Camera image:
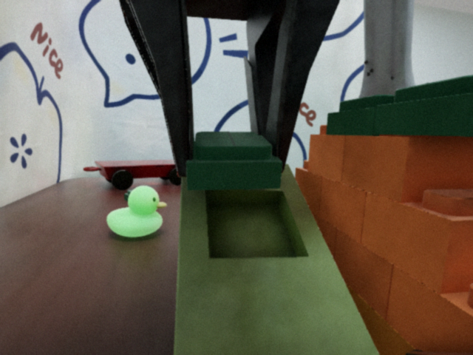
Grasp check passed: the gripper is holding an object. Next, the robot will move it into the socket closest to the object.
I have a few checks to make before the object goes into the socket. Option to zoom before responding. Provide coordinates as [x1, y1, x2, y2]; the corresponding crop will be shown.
[120, 90, 350, 320]
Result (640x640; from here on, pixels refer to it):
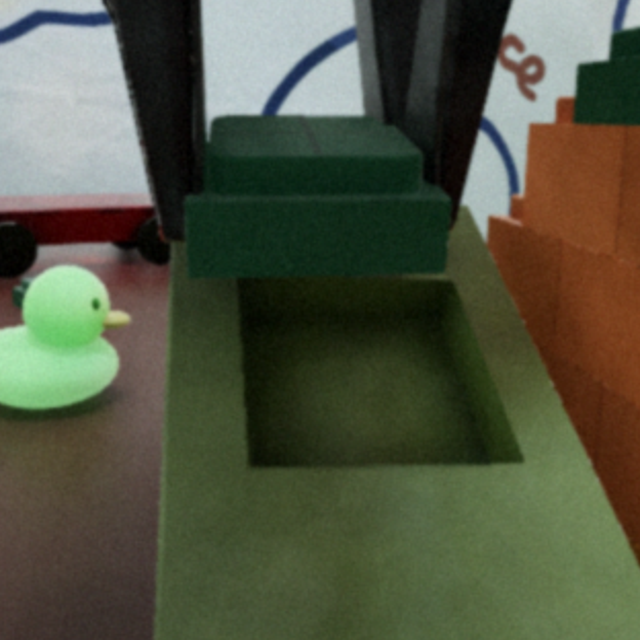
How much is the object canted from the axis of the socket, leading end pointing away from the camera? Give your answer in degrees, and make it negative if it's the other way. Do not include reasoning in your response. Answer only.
-16
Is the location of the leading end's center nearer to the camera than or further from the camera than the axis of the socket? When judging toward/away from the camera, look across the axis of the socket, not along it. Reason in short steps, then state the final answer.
Leading end at (306, 232), socket at (367, 359)
Gap along the axis ≈ 11.7 mm
Pushed straight in, it lands at (295, 295)
Its miss has a component of 45.9 px further from the camera
Scale that way ≈ 4.81 px/mm
Offset = 45.9 / 4.81 = 9.5 mm
Answer: Further
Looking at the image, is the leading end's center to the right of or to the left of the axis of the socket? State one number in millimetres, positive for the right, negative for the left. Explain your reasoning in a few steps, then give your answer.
Leading end at (306, 232), socket at (367, 359)
Gap along the axis ≈ 11.7 mm
Pushed straight in, it lands at (295, 295)
Its miss has a component of 83.9 px to the left
Scale that way ≈ 6.99 px/mm
Offset = 83.9 / 6.99 = 12.0 mm
Answer: -12.0
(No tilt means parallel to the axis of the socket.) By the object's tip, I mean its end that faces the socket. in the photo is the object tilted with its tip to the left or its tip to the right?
right
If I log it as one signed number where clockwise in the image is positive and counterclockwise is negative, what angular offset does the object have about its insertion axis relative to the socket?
2°
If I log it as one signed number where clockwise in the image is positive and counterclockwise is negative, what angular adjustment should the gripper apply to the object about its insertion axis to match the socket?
-2°
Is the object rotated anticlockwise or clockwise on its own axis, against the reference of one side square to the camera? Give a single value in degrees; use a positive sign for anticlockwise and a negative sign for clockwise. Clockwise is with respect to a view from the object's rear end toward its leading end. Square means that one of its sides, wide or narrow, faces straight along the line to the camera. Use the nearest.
6
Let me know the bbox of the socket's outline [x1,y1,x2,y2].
[236, 273, 525, 468]
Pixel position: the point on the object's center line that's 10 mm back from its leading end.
(308, 162)
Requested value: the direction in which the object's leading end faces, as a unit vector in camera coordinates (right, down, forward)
[-0.03, 0.94, 0.34]
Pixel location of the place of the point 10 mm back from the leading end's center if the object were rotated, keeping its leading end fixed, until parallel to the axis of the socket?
(317, 172)
